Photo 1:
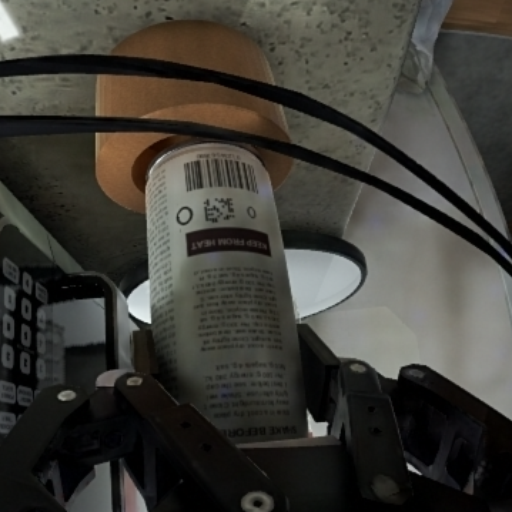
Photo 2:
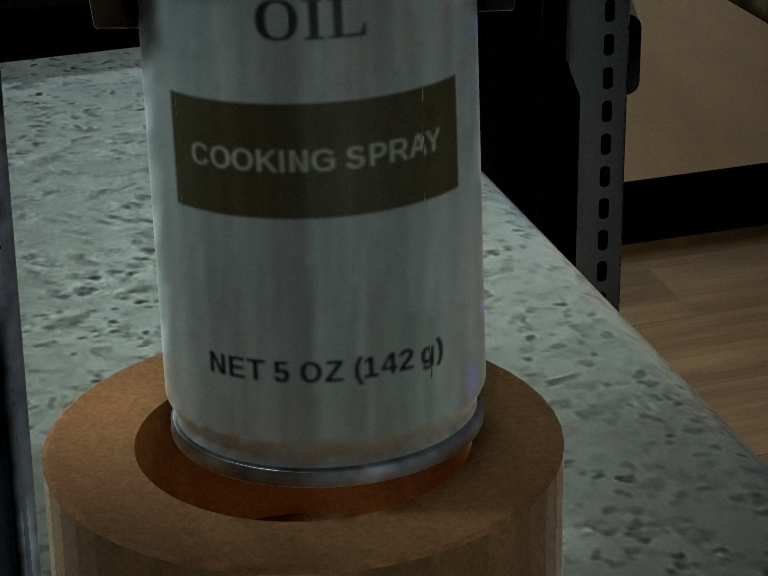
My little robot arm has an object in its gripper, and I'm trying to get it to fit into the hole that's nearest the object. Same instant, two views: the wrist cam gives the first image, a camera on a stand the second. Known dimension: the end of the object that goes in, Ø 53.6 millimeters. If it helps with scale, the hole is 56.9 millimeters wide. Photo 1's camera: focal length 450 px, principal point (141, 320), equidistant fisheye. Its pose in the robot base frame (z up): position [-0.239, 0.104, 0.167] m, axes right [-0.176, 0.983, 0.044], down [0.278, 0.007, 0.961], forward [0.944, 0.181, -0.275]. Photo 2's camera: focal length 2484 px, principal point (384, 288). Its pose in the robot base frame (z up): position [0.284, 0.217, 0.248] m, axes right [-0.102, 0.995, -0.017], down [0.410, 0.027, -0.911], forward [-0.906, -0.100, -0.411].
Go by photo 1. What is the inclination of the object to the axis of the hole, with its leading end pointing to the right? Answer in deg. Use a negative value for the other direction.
0

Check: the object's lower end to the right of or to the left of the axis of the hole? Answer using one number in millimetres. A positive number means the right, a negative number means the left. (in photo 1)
4.3

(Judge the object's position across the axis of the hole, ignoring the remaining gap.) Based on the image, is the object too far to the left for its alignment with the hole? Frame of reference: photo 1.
No

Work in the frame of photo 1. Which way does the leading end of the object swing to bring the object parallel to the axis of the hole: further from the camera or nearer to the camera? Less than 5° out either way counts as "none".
none

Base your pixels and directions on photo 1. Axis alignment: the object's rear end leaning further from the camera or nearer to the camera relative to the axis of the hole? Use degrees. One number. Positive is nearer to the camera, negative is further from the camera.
4
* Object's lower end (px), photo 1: (206, 175)
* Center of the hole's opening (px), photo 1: (196, 172)
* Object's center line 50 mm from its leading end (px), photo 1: (218, 279)
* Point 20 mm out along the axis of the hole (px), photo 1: (200, 211)
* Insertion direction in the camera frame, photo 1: [-0.04, -0.96, 0.27]
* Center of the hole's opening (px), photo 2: (303, 437)
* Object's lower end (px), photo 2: (327, 422)
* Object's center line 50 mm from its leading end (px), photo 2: (313, 138)
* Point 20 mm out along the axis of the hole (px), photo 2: (299, 330)
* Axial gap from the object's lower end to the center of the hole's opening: 2.4 mm
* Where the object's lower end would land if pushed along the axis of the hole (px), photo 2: (328, 434)
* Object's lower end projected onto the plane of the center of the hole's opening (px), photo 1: (205, 171)
